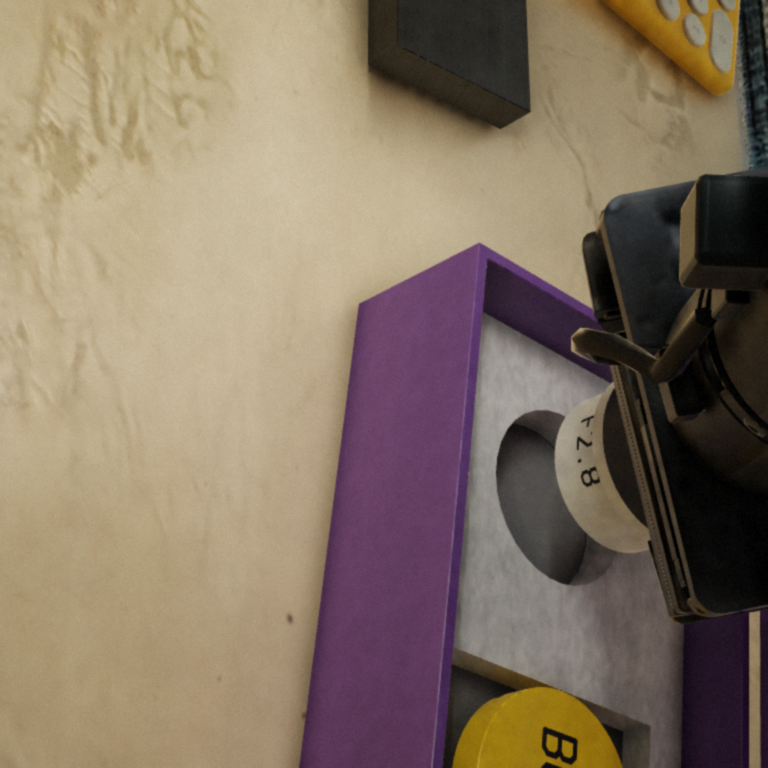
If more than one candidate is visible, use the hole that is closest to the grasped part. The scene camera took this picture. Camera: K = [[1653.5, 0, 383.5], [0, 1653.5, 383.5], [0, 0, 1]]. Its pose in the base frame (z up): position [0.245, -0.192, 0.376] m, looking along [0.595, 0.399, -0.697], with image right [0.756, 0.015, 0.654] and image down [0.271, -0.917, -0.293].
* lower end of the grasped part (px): (616, 474)
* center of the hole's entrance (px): (560, 496)
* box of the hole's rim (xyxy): [496, 410, 620, 585]
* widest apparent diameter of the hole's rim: 181 px
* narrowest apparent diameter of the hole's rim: 116 px
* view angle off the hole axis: 50°
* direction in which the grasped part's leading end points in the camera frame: [-0.55, 0.29, 0.78]
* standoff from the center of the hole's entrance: 27.4 mm
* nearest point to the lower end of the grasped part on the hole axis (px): (625, 474)
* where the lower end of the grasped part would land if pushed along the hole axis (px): (551, 496)
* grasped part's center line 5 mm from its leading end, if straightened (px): (628, 470)

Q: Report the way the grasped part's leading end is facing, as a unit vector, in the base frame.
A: [0.13, 0.04, -0.99]

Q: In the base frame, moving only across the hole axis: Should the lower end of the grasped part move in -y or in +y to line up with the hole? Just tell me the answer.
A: +y

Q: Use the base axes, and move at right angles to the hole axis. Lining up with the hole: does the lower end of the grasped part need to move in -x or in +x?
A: +x

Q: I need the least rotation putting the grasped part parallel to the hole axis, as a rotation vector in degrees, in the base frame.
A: [-3, 7, 0]

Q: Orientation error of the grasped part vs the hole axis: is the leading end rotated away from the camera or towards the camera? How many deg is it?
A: away, 8°

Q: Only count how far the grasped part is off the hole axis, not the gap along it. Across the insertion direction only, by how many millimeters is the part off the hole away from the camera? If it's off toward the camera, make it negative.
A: -4.4 mm
